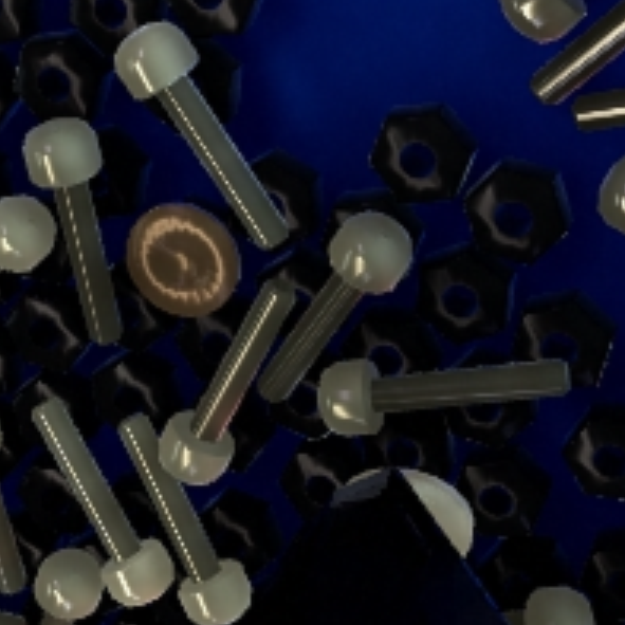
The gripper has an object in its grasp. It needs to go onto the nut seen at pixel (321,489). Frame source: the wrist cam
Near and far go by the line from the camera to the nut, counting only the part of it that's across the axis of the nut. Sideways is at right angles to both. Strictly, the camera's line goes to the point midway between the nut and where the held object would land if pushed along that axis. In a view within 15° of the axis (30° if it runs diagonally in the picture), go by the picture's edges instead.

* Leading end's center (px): [404, 515]
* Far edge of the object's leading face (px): [377, 553]
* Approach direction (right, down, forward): [0.33, -0.38, 0.87]
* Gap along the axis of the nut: 0.36 cm
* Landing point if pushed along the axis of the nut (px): [415, 493]

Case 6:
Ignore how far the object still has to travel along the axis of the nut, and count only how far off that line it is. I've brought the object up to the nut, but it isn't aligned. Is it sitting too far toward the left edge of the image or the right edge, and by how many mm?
The right edge, 7.1 mm

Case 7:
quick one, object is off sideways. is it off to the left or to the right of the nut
to the right

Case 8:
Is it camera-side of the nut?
Yes.

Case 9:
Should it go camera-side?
No.

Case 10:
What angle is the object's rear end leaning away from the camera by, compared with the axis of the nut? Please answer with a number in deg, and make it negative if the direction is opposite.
12.6

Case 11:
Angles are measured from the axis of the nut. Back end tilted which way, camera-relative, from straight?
Away from the camera.

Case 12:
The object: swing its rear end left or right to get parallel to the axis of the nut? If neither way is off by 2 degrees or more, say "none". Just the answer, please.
Left
